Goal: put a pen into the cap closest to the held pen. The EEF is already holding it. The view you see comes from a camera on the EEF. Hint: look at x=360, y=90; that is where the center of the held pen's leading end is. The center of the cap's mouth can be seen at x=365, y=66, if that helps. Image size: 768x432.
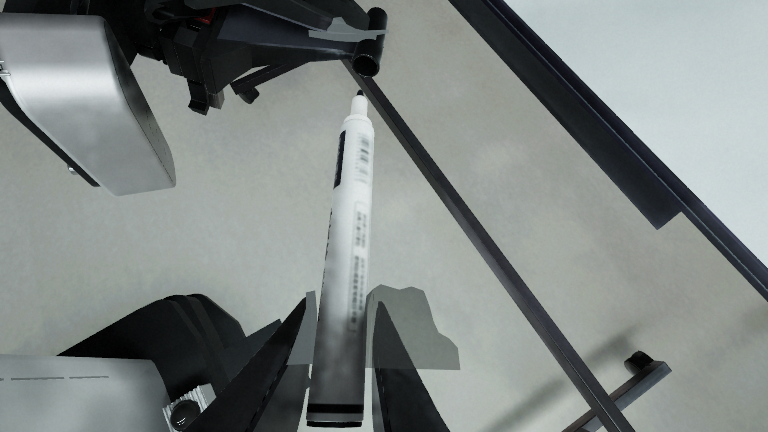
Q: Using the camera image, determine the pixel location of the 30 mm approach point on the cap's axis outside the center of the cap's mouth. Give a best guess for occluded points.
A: x=353, y=114
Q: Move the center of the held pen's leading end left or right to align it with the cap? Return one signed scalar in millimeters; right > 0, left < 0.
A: -0.5
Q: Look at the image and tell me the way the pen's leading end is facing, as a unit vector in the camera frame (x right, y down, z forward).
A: [0.02, -0.87, 0.50]
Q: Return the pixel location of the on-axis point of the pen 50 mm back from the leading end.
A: x=354, y=173
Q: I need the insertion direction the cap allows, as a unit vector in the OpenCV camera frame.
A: [0.15, -0.91, 0.39]
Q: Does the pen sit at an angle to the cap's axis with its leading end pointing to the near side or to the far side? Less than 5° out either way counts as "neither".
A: Far side
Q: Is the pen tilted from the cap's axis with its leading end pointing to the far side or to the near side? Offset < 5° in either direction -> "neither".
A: Far side
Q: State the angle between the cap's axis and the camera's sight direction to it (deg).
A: 43°
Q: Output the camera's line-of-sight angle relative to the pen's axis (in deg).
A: 39°
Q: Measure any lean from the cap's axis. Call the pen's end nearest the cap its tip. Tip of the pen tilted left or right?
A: Left
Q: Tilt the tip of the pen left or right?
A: Right
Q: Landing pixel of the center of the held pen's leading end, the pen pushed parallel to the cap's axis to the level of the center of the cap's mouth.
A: x=365, y=69
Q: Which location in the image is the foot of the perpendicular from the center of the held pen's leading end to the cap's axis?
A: x=360, y=87
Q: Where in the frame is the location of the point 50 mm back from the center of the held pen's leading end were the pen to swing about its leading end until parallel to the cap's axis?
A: x=339, y=180
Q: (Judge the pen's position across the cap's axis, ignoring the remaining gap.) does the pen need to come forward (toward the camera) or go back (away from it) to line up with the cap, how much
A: forward, 1.8 mm
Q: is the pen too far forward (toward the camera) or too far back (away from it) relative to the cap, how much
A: too far back, 1.8 mm
